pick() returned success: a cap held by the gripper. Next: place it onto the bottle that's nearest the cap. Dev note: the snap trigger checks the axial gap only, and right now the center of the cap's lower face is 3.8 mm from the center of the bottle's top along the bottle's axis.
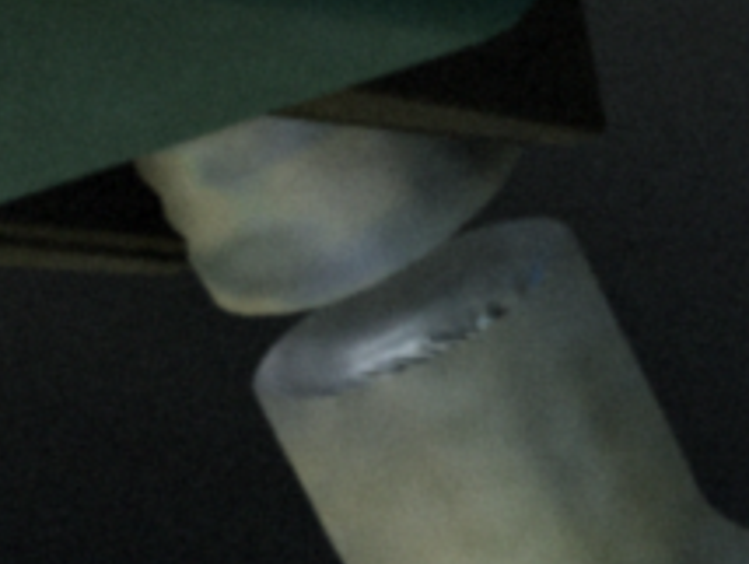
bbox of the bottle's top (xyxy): [253, 217, 572, 406]
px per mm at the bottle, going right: 13.1

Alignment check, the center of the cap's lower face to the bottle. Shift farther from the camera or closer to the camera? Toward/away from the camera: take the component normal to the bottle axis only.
closer

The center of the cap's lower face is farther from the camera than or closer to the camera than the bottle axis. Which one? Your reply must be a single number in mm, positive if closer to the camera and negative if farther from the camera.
-15.2
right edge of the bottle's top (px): (571, 229)
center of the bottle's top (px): (412, 311)

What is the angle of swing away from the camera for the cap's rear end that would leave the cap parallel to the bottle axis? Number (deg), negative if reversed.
+5

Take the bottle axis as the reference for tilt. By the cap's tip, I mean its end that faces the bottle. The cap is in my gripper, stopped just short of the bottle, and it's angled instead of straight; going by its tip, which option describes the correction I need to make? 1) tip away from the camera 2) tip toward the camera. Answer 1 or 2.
2
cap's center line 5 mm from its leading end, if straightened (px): (349, 155)
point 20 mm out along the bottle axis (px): (297, 85)
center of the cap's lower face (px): (377, 210)
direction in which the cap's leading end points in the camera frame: [0.49, 0.77, 0.40]
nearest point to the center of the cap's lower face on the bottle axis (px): (390, 268)
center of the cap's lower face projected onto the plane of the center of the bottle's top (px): (398, 252)
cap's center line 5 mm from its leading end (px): (345, 159)
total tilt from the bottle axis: 7 degrees
